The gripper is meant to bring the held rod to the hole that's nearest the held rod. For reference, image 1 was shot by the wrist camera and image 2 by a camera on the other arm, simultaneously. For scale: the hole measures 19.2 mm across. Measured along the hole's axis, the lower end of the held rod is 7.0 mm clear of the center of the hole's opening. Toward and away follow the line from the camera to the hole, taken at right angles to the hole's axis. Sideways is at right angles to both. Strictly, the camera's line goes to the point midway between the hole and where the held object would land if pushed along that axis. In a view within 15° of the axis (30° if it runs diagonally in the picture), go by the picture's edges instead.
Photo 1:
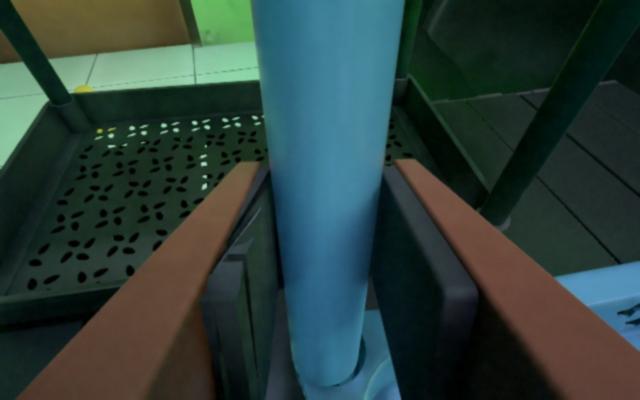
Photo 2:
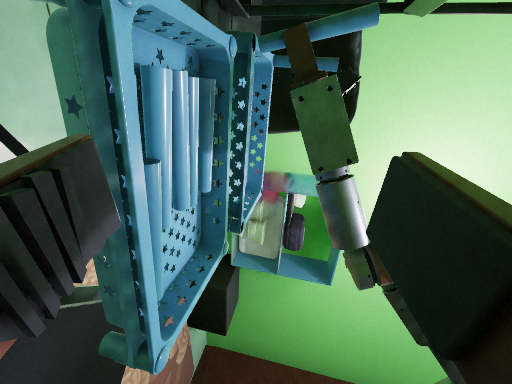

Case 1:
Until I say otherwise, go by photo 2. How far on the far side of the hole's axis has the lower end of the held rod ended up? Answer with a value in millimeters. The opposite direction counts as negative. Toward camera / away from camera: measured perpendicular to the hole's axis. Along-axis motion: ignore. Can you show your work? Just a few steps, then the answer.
Photo 2: leading end at (259, 45), hole at (254, 42)
Photo 1: leading end at (325, 355), hole at (332, 348)
Let g be the gap along the axis, d the offset away from photo 2's camera, and s the offset downward in photo 2
s ≈ 2.8 mm
In photo 2 it looks 6.1 mm out along the axis: 0.97 g + 0.23 d = 6.1
In photo 1 it looks -1.7 mm across the axis (right is positive): 0.88 d + 0.48 s = -1.7
Solving: g = 7.1 mm, d = -3.5 mm
Answer: -3.5
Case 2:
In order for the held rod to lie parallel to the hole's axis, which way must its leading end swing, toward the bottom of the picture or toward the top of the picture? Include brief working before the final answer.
Leading end at (259, 45)
50 mm back along its center line: (301, 34)
If it were straight, that would be at (300, 47)
The difference has a component of 13.3 px toward the top of the picture
At about 1.02 px/mm, that's 13.3 / 1.02 = 13.0 mm
Its tail end leans asin(13.0 / 50) = 15° that way, so its leading end points toward the bottom of the picture
Answer: Up
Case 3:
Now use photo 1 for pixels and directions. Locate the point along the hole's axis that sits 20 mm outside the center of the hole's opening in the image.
(335, 322)
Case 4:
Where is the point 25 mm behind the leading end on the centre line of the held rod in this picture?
(325, 291)
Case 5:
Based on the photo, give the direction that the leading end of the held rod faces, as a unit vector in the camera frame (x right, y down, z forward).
[0.00, 0.84, 0.55]
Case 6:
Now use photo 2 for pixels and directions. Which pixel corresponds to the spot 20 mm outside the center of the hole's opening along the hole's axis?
(270, 43)
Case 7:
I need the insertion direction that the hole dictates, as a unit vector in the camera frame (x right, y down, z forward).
[-0.98, -0.15, 0.17]
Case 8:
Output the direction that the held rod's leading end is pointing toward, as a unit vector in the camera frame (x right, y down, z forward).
[-0.97, 0.12, 0.22]
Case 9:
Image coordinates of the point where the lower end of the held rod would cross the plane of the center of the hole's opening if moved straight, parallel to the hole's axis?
(253, 45)
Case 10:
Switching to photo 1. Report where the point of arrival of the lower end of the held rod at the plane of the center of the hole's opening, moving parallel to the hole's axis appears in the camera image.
(324, 362)
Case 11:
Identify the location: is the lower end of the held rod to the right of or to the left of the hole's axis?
Left
